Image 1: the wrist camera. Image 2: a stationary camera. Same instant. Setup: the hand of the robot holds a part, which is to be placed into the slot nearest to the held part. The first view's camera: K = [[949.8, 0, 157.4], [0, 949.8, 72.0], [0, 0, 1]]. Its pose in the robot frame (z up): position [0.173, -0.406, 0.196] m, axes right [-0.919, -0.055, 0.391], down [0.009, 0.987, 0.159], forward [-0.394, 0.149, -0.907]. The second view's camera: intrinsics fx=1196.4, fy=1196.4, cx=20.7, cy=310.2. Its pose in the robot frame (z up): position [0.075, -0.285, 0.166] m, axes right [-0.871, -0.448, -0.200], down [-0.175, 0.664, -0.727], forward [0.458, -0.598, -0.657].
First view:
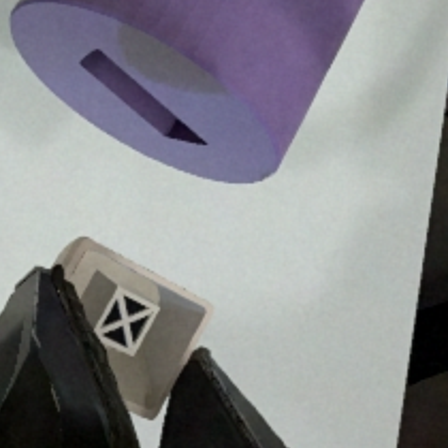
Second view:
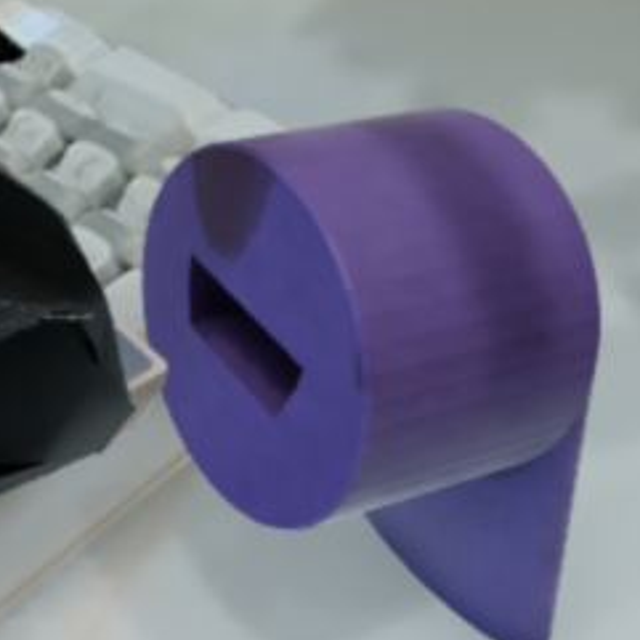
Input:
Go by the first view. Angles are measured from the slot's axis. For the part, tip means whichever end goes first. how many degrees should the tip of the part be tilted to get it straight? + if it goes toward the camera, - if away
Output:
-14°
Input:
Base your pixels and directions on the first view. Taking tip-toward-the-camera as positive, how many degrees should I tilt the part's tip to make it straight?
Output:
-14 degrees
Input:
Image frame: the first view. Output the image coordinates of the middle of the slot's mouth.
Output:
(139, 99)
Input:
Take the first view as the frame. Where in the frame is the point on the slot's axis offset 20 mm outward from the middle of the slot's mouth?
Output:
(72, 209)
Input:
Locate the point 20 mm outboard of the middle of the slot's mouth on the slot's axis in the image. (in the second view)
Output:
(89, 373)
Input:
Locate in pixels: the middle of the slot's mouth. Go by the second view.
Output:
(237, 339)
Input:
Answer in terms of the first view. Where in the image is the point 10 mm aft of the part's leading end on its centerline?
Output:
(103, 329)
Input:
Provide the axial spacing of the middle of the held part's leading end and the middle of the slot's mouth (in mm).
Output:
23.3
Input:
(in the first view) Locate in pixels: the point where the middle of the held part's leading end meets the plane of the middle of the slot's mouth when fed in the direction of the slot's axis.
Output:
(216, 126)
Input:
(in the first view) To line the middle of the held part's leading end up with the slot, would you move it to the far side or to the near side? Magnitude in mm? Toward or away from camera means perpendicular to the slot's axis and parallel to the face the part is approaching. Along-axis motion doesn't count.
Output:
6.8 mm to the far side
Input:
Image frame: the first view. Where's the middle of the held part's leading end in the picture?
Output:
(139, 263)
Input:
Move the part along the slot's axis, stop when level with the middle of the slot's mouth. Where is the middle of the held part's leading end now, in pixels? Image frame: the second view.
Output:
(290, 292)
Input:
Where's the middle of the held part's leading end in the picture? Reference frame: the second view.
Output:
(103, 333)
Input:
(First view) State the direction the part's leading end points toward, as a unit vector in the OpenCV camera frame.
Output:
[0.48, -0.86, 0.14]
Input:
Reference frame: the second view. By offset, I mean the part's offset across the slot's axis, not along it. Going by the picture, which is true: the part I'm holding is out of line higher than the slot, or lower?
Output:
higher
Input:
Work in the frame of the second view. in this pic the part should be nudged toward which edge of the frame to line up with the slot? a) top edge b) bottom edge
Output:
b
